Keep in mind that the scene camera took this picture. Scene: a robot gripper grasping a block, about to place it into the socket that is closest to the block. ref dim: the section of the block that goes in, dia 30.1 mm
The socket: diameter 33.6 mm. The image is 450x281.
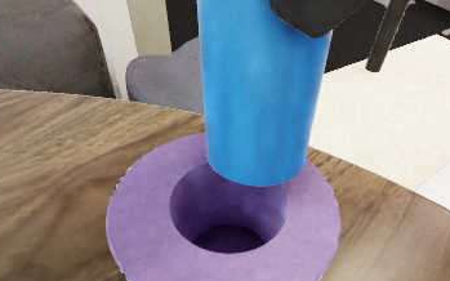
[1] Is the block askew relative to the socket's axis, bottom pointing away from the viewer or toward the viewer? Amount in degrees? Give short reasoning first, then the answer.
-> If it were straight, the block would be seen about 48° from end-on
It's seen about 57° from end-on
Its tail end leans 57 - 48 = 9° away from the viewer, so its bottom points toward the viewer
Final answer: 9° toward
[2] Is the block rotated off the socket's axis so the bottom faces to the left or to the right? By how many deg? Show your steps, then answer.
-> Bottom at (256, 157)
30 mm back along its center line: (264, 50)
If it were straight, that would be at (268, 58)
The difference has a component of 3.9 px to the left
At about 4.33 px/mm, that's 3.9 / 4.33 = 0.9 mm
Its tail end leans asin(0.9 / 30) = 2° that way, so its bottom points to the right
Final answer: 2° right
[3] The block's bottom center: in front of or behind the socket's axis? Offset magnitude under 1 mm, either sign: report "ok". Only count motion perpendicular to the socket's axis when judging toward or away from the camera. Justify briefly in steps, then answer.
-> Bottom at (256, 157), socket at (230, 201)
Gap along the axis ≈ 4.4 mm
Pushed straight in, it lands at (255, 167)
Its miss has a component of 35.7 px away from the viewer
Scale that way ≈ 2.44 px/mm
Offset = 35.7 / 2.44 = 14.6 mm
Final answer: behind
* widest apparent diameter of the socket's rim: 119 px
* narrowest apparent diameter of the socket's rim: 93 px
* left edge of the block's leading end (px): (207, 153)
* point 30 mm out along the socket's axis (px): (233, 108)
